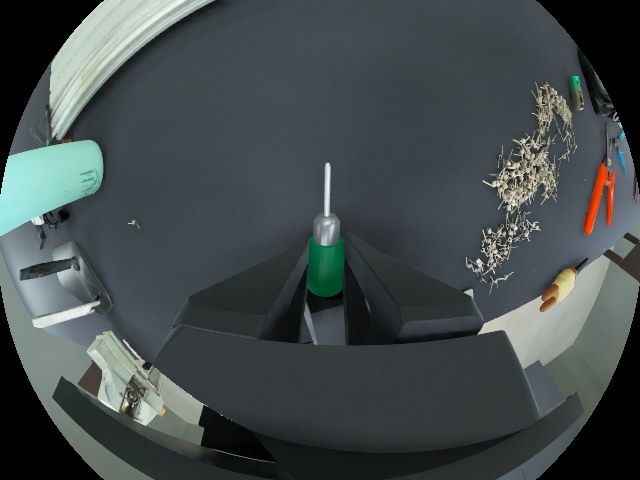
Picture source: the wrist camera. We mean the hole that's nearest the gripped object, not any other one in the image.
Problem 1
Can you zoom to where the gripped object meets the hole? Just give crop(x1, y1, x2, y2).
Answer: crop(240, 140, 410, 310)
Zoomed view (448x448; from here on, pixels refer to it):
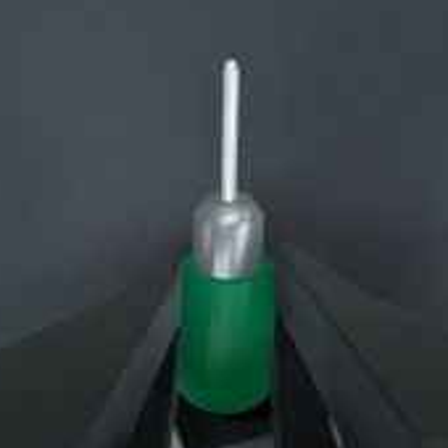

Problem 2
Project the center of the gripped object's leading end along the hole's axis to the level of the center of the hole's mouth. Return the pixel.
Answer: (225, 391)

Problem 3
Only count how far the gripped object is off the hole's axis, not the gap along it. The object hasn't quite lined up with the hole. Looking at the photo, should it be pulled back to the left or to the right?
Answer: It should be pulled back to the right.

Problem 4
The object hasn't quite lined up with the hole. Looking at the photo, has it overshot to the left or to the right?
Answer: It has overshot to the left.

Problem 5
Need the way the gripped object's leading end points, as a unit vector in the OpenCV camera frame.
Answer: [-0.01, 0.90, 0.43]

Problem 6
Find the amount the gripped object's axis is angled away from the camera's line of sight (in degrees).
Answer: 52

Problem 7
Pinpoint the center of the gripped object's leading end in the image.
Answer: (224, 385)

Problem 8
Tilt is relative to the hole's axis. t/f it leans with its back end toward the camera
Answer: true

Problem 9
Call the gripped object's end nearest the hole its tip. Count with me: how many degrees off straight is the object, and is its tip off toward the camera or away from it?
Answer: 3 degrees, away from the camera.

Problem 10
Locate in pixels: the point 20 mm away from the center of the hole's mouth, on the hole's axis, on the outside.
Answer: (239, 301)

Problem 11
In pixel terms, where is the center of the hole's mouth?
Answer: (251, 390)

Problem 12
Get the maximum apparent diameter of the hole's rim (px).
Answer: 99

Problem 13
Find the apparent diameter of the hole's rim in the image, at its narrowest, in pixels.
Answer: 56

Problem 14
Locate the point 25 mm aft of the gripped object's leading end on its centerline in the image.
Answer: (227, 273)

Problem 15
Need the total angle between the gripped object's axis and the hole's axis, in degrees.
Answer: 9
